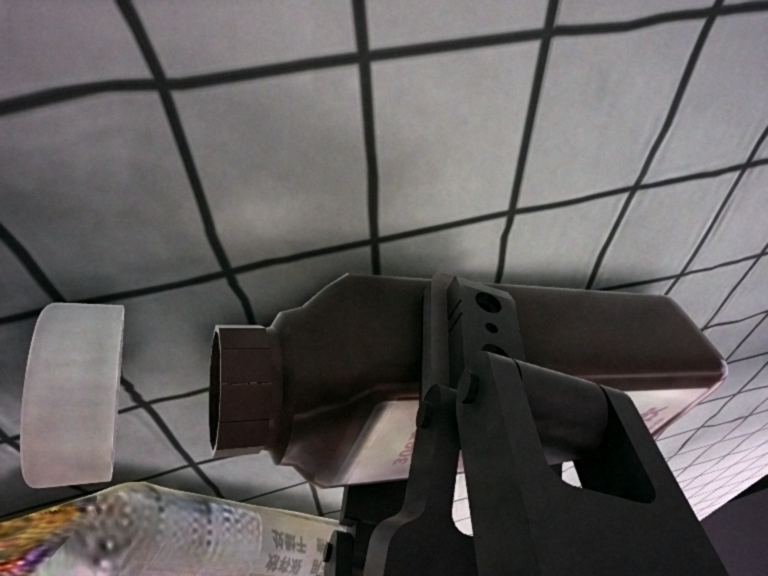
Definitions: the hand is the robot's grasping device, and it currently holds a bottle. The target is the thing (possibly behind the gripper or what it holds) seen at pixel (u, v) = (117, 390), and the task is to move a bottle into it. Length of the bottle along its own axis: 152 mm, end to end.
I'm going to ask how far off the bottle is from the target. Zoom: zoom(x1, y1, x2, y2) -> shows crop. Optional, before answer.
zoom(20, 160, 430, 570)
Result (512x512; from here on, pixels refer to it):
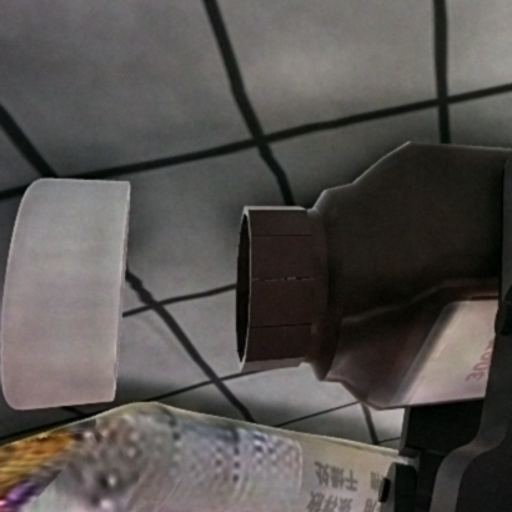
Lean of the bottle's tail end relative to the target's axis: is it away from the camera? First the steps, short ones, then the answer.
If it were straight, the bottle would be seen about 98° from end-on
It's seen about 95° from end-on
Its tail end leans 98 - 95 = 3° toward the camera, so its leading end points away from the camera
Answer: no
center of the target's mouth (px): (122, 287)
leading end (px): (241, 286)
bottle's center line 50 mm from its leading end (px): (472, 279)
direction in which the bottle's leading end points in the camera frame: [-0.92, -0.05, -0.40]
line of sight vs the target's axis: 89 degrees
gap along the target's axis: 20.6 mm
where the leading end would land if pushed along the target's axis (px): (122, 289)
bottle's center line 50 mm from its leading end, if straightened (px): (467, 279)
